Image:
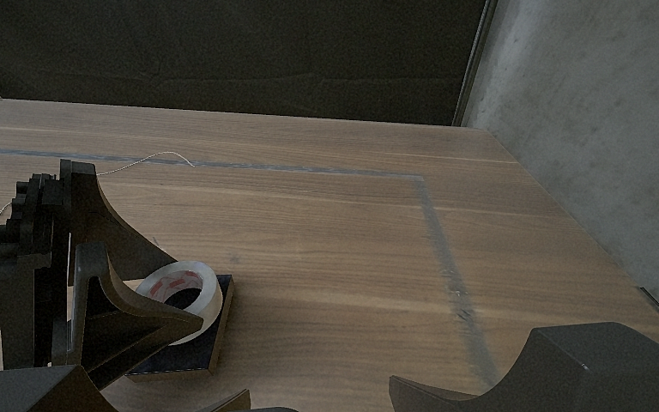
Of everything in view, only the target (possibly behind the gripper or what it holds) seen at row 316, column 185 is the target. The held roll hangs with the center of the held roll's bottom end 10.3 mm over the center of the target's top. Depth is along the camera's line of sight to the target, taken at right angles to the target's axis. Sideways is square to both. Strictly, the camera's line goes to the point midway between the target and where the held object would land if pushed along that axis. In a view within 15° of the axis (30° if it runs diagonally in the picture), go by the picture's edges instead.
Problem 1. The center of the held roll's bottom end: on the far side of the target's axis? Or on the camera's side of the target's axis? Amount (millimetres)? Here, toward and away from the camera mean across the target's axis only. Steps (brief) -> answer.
Leading end at (184, 307), target at (185, 316)
Gap along the axis ≈ 10.3 mm
Pushed straight on, it lands at (188, 313)
Its miss has a component of 1.6 px away from the camera
Scale that way ≈ 0.85 px/mm
Offset = 1.6 / 0.85 = 1.9 mm
Answer: far side, 1.9 mm

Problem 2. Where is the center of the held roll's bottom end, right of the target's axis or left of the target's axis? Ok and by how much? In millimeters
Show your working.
Leading end at (184, 307), target at (185, 316)
Gap along the axis ≈ 10.3 mm
Pushed straight on, it lands at (188, 313)
Its miss has a component of 4.1 px right
Scale that way ≈ 1.29 px/mm
Offset = 4.1 / 1.29 = 3.2 mm
Answer: right, 3.2 mm

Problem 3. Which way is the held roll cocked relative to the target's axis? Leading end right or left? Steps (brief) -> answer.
Leading end at (184, 307)
20 mm back along its center line: (178, 295)
If it were straight, that would be at (177, 296)
The difference has a component of 1.4 px right
At about 1.38 px/mm, that's 1.4 / 1.38 = 1.0 mm
Its tail end leans asin(1.0 / 20) = 3° that way, so its leading end points left
Answer: left

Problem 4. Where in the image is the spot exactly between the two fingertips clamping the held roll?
(190, 292)

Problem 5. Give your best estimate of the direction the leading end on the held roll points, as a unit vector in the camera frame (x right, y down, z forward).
[-0.08, 0.78, 0.62]

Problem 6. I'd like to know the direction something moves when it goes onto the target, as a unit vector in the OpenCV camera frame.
[-0.03, 0.76, 0.65]
